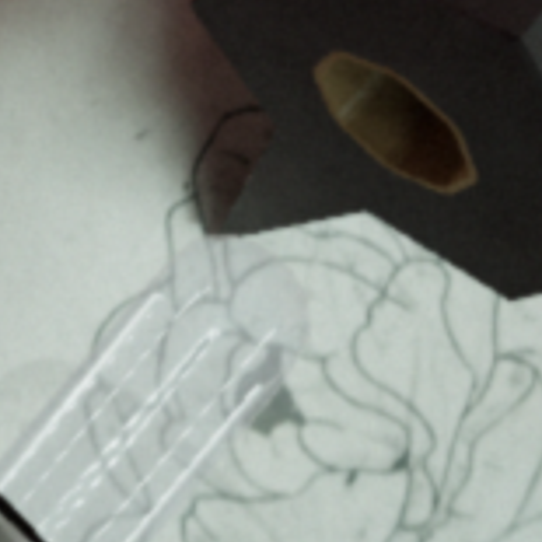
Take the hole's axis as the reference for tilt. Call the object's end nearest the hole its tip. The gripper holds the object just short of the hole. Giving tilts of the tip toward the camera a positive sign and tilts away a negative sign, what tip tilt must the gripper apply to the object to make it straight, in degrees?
-12°
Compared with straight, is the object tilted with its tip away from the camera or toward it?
It's tilted with its tip toward the camera.
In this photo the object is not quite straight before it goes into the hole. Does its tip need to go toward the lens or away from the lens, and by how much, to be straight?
Away from the lens, 12°
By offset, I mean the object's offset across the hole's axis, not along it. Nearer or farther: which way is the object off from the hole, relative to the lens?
Farther
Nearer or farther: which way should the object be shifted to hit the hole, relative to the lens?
Nearer
